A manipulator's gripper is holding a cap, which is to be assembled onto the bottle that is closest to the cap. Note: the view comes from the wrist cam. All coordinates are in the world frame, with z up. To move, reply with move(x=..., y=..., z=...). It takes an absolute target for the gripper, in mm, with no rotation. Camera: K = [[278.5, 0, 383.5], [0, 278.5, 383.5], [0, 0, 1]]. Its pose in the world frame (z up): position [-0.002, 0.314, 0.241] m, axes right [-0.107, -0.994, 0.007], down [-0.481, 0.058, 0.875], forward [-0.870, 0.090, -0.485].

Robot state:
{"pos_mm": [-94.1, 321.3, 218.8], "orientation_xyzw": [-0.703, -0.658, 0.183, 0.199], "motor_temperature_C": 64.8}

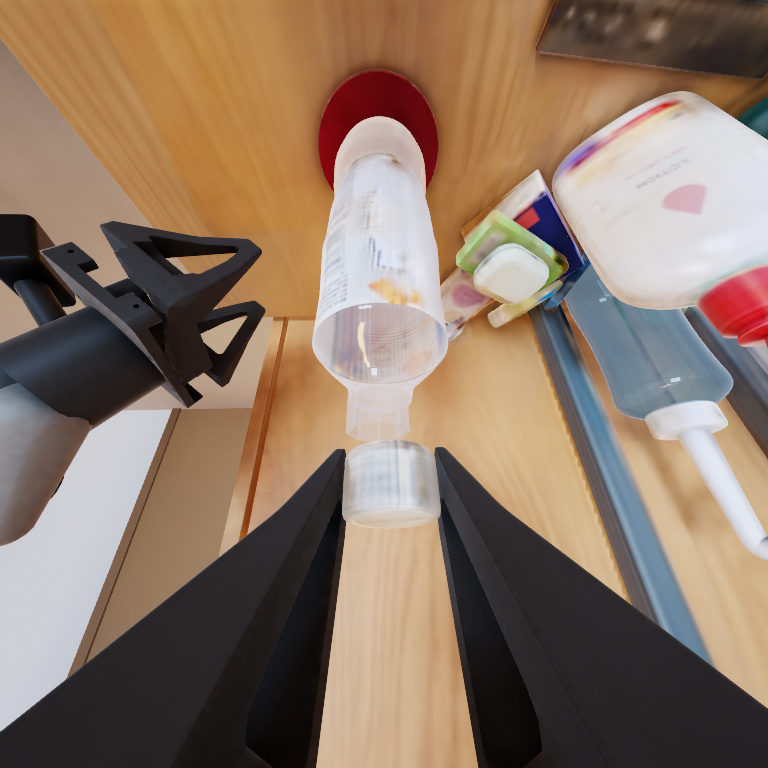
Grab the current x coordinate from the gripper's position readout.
-94.1 mm
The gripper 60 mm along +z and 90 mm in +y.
move(x=-94.1, y=411.3, z=278.8)
